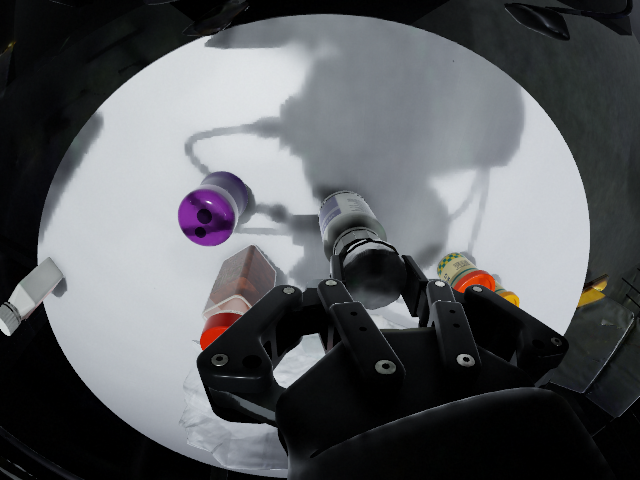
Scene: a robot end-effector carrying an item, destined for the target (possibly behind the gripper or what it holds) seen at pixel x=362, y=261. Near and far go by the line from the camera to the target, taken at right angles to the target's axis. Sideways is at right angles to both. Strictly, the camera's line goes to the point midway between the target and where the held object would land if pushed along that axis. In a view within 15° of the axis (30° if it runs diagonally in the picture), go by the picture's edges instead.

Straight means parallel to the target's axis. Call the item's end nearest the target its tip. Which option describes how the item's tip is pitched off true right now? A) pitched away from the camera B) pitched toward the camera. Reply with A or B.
A
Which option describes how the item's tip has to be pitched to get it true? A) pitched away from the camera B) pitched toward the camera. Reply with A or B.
B
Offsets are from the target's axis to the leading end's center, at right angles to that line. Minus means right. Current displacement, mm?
-2.7 mm
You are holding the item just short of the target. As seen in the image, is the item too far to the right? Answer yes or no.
Yes
